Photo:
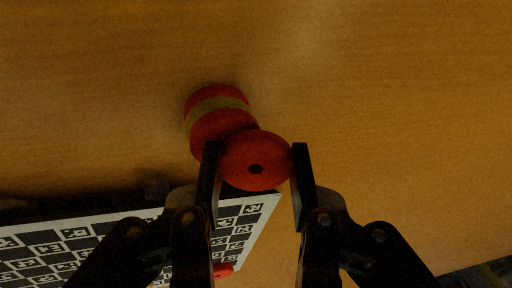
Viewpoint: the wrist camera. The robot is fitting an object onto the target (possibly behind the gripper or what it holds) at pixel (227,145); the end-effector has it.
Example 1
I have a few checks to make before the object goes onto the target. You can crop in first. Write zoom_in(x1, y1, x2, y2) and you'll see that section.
zoom_in(150, 10, 370, 230)
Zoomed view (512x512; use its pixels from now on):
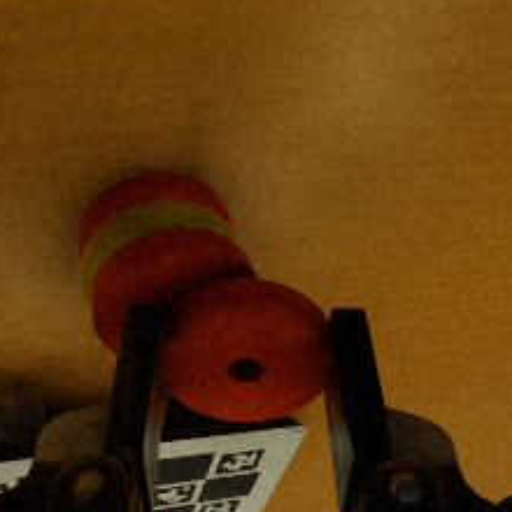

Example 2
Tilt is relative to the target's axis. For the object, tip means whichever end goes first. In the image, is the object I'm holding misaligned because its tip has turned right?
Yes

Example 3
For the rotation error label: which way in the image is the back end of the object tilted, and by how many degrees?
Left, 14°

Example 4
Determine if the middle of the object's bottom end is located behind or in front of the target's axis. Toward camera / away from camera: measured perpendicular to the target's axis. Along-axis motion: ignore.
Behind

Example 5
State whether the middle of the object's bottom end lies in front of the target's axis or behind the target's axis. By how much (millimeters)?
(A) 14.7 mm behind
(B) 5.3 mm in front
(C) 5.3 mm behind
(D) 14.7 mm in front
C

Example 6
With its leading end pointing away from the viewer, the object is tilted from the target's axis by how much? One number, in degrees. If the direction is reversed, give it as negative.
8

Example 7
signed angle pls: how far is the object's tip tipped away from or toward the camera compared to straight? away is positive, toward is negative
+8°

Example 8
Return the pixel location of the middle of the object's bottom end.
[245, 339]

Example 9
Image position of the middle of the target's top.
[180, 315]

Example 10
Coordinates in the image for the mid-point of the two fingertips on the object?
[246, 335]

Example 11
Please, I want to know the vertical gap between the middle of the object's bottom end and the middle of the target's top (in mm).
7.5 mm

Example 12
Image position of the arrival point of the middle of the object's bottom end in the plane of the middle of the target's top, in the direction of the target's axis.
[237, 314]
